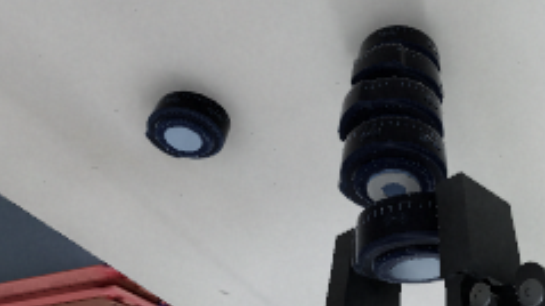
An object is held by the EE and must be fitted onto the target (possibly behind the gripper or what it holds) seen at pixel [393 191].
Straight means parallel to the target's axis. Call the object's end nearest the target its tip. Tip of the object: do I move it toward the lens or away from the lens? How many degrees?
Away from the lens, 8°
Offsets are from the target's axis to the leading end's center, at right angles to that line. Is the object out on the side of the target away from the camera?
No
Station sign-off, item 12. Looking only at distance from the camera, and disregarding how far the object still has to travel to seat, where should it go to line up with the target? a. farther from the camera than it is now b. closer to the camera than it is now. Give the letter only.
a
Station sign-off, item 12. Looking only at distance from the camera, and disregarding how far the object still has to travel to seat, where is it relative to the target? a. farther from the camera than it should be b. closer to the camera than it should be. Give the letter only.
b
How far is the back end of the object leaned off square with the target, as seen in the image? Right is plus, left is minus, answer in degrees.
4°
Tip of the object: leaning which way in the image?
Left
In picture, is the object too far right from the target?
Yes
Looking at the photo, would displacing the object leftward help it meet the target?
Yes
